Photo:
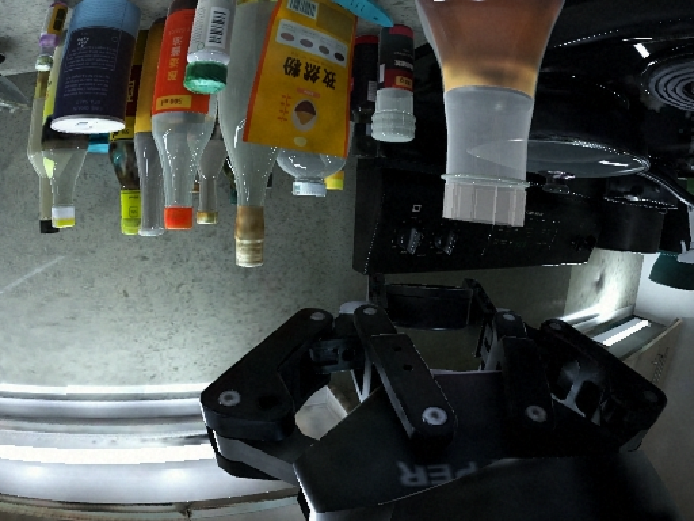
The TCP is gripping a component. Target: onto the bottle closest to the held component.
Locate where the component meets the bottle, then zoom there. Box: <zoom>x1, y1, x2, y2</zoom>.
<zoom>300, 140, 590, 430</zoom>
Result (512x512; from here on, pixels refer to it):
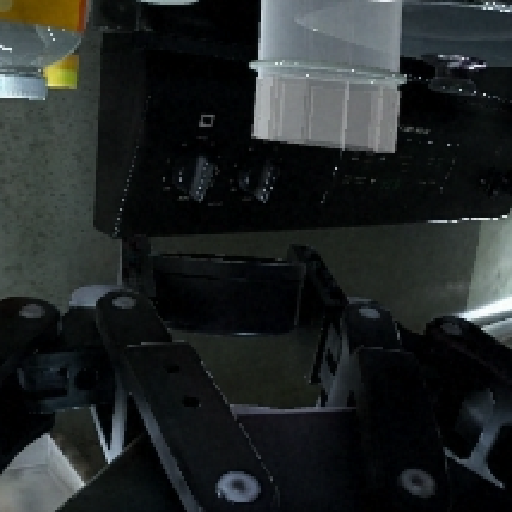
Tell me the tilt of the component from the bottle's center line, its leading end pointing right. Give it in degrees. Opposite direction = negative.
-3.4
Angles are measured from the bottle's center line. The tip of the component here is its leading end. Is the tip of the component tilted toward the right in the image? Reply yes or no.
no
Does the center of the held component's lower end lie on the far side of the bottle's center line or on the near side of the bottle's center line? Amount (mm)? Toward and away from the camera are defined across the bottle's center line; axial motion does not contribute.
Can't tell exactly from this view: somewhere between 21 mm to the near side and 10 mm to the far side. A closer look or another angle would help.
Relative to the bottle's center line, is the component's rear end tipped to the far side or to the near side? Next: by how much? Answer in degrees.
Near side, 10.8°
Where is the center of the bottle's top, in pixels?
(323, 143)
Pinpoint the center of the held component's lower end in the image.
(225, 257)
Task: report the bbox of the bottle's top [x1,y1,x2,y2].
[252, 135, 394, 152]
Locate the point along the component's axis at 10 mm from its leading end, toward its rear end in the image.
(222, 296)
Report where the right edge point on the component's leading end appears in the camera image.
(305, 262)
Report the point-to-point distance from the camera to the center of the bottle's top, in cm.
15.4 cm
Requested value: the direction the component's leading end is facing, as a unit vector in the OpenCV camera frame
[0.06, -1.00, 0.01]
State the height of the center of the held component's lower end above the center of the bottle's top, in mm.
31 mm
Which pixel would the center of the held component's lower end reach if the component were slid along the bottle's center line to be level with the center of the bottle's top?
(237, 134)
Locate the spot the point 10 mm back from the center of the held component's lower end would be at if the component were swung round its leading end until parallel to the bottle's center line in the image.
(221, 294)
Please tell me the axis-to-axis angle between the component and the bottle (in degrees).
11.3°
